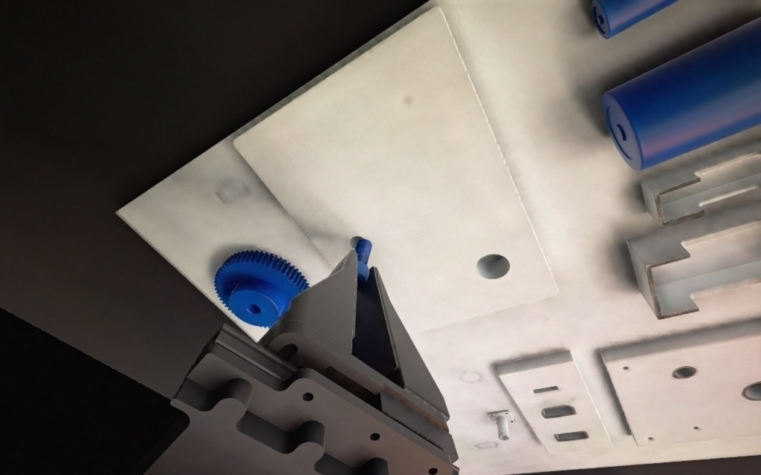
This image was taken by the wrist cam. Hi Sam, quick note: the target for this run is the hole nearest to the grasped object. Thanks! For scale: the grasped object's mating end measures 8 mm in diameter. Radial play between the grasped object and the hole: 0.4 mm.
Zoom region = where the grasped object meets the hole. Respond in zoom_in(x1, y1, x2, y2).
zoom_in(320, 200, 420, 300)
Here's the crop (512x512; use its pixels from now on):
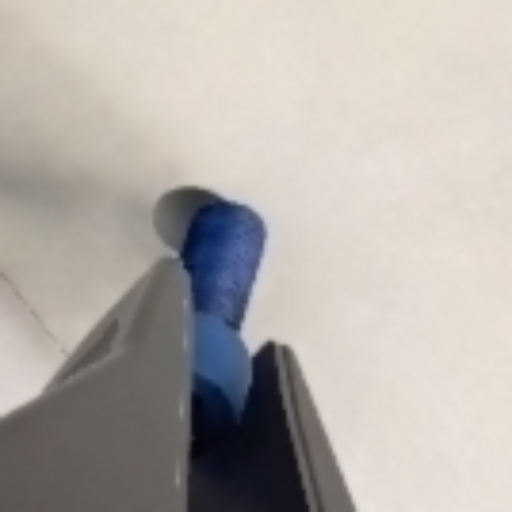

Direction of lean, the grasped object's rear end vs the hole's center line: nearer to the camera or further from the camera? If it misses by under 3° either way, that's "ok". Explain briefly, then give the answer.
Leading end at (228, 231)
10 mm back along its center line: (209, 291)
If it were straight, that would be at (210, 289)
The difference has a component of 1.9 px further from the camera
At about 7.72 px/mm, that's 1.9 / 7.72 = 0.2 mm
Its rear end leans asin(0.2 / 10) = 1° that way, so its leading end points nearer to the camera
So: ok
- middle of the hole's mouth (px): (194, 223)
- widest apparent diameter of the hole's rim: 87 px
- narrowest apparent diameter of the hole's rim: 68 px
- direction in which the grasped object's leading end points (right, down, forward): [0.16, -0.59, 0.79]
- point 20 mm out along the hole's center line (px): (153, 345)
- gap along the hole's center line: 0.2 mm
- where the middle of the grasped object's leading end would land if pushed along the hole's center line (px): (229, 230)
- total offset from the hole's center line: 3.6 mm
